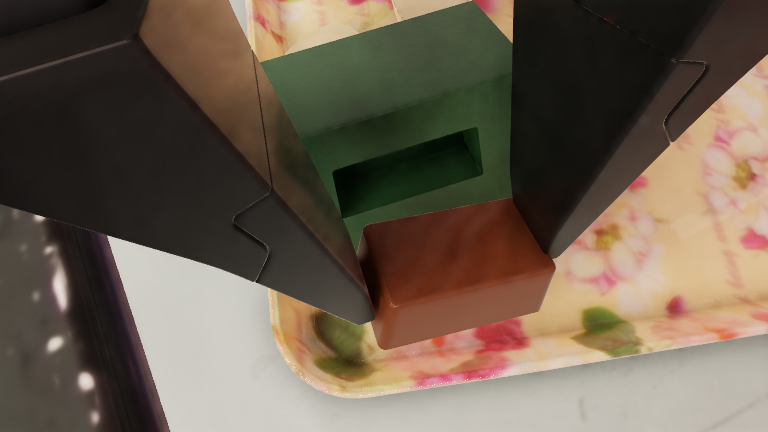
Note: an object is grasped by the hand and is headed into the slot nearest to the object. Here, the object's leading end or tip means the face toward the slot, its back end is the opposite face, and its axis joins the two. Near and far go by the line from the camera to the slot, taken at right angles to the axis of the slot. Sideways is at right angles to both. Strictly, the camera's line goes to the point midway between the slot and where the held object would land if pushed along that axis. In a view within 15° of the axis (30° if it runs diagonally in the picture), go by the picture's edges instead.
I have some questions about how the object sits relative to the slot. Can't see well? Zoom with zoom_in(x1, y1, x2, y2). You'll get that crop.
zoom_in(270, 60, 570, 360)
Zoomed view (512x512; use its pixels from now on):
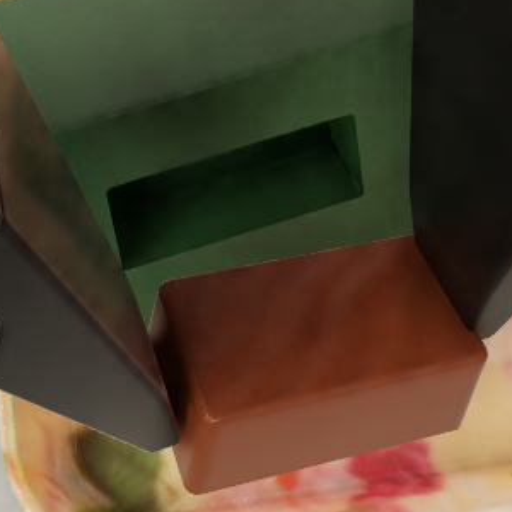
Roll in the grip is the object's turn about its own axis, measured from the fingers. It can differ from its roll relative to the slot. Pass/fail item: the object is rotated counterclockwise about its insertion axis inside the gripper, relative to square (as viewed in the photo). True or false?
False
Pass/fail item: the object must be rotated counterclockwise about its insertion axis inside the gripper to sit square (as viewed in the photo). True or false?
True
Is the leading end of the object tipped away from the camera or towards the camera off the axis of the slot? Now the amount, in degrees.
towards, 5°
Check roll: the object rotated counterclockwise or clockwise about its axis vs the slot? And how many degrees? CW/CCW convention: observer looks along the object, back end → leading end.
clockwise, 12°
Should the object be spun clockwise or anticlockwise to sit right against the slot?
anticlockwise
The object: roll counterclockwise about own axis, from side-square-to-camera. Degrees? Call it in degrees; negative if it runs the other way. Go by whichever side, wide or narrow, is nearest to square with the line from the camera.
-23
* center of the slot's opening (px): (238, 194)
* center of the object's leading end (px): (279, 284)
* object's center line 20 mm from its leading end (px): (341, 423)
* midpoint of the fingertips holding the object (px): (295, 378)
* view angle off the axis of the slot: 45°
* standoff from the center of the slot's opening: 17.6 mm
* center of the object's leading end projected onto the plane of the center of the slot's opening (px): (237, 192)
